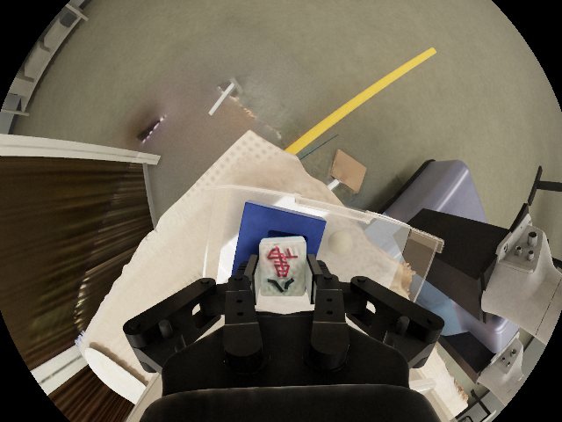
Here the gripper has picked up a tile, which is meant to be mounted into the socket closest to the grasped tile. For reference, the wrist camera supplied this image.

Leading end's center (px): (282, 262)
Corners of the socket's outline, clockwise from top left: (268, 227), (308, 236), (295, 283), (257, 275)
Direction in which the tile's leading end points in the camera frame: [0.00, -0.09, 1.00]
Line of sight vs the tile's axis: 19.1°
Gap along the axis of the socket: 12 mm
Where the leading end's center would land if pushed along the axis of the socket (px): (282, 256)
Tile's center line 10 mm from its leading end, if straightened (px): (282, 267)
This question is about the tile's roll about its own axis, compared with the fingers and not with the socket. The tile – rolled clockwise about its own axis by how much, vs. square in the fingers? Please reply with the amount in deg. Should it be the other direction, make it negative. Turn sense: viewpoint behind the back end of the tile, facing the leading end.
0.3
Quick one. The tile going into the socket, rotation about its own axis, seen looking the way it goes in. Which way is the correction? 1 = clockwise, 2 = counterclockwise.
1
